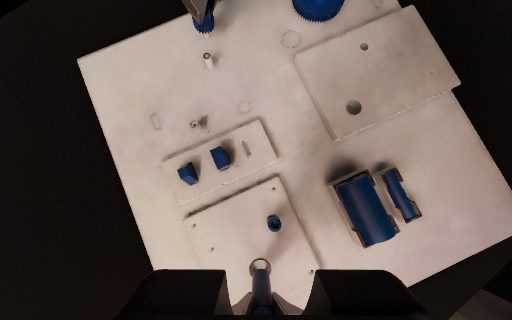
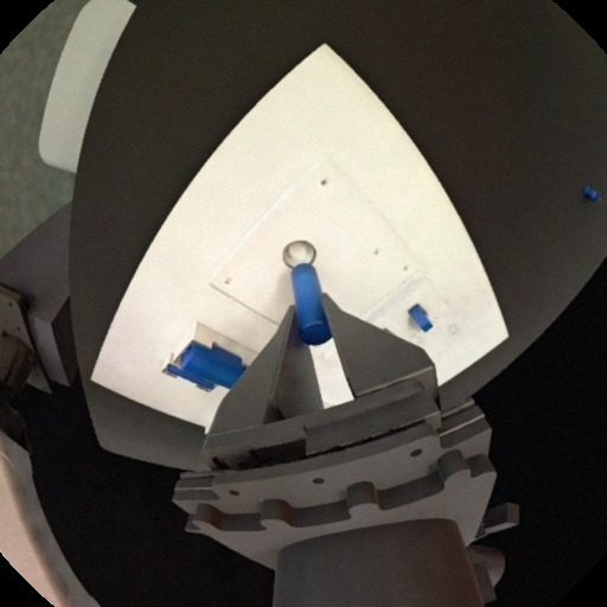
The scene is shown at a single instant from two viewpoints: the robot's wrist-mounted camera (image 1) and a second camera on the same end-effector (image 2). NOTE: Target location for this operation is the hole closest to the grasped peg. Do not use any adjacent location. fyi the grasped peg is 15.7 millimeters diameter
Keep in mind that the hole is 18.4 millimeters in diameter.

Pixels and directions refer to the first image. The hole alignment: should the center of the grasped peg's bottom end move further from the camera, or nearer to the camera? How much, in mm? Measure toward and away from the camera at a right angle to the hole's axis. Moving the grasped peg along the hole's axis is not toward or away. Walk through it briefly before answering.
The first image: leading end at [260, 277], hole at [260, 269]
The second image: leading end at [303, 274], hole at [299, 255]
Let g be the gap along the axis, d the offset away from the first image's camera, and s the offset to the right in the first image
s ≈ 0.1 mm
In the first image it looks 6.1 mm out along the axis: 0.41 g + 0.91 d = 6.1
In the second image it looks 11.3 mm out along the axis: 0.52 g - 0.83 d + 0.21 s = 11.3
Solving: g = 18.8 mm, d = -1.8 mm
Answer: further, 1.8 mm

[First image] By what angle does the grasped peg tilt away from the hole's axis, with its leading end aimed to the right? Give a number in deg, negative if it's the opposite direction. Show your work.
Leading end at [260, 277]
30 mm back along its center line: [261, 298]
If it were straight, that would be at [261, 298]
The difference has a component of 0.2 px to the left
At about 1.36 px/mm, that's 0.2 / 1.36 = 0.1 mm
Its back end leans asin(0.1 / 30) = 0° that way
Answer: 0

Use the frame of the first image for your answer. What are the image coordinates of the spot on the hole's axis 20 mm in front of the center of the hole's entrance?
[260, 280]

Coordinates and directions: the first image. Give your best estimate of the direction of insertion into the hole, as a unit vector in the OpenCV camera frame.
[0.00, 0.11, 0.99]

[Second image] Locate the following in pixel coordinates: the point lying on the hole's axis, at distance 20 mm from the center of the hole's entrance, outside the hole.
[302, 272]

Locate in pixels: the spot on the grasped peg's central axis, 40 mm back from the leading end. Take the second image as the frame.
[313, 320]

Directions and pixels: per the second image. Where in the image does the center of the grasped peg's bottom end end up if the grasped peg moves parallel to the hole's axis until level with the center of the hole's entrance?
[300, 257]

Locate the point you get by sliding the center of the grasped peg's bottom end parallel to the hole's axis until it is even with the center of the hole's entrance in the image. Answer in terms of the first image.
[260, 267]
